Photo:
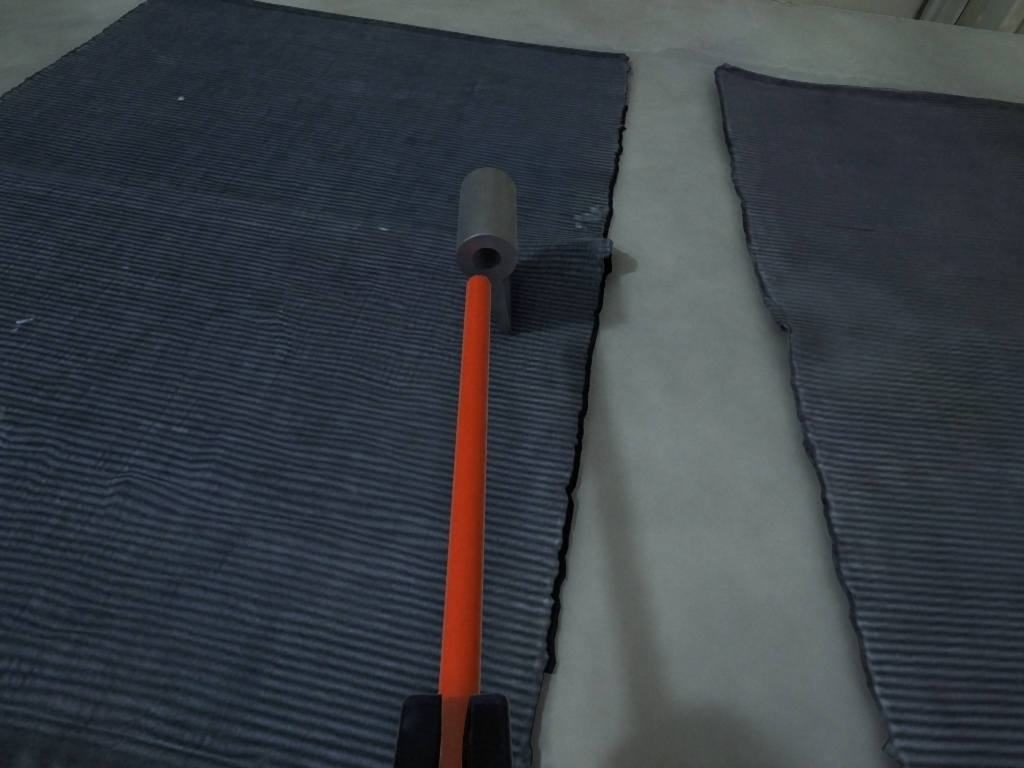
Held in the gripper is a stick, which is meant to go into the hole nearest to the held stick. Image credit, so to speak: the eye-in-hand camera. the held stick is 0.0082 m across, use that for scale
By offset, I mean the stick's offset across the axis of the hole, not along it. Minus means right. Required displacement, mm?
-2.4 mm
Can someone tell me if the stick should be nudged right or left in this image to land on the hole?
It should be nudged right.
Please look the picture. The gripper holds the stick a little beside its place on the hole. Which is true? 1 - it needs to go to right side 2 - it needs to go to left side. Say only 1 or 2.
1
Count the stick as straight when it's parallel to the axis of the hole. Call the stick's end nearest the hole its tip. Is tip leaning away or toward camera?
away
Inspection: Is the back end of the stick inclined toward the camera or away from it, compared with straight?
The back end is inclined 3° toward the camera.
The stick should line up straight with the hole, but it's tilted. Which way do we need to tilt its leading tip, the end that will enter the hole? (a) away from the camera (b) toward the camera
b
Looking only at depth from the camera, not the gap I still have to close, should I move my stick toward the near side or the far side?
Toward the near side.
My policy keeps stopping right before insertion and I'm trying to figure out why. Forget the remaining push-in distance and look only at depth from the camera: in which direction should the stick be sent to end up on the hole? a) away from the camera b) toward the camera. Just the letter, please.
b
